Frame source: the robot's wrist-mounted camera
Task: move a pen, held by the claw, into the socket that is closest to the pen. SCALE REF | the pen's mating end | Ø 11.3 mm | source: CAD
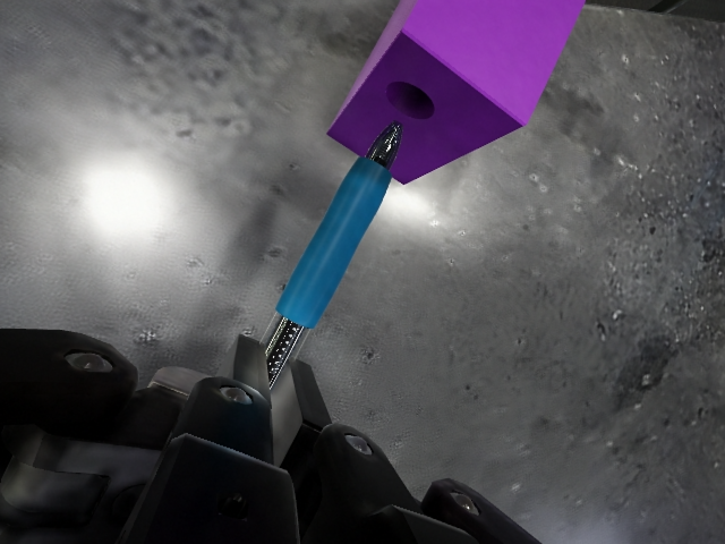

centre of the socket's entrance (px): (409, 101)
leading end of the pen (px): (398, 123)
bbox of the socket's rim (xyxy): [385, 81, 434, 119]
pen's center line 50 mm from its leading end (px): (303, 303)
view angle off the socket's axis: 59 degrees
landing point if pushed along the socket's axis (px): (411, 98)

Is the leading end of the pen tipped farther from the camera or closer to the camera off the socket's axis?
closer

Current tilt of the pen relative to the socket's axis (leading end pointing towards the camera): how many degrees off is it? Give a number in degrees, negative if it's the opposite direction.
7

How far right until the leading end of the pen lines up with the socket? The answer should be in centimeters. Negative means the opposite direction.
0.0
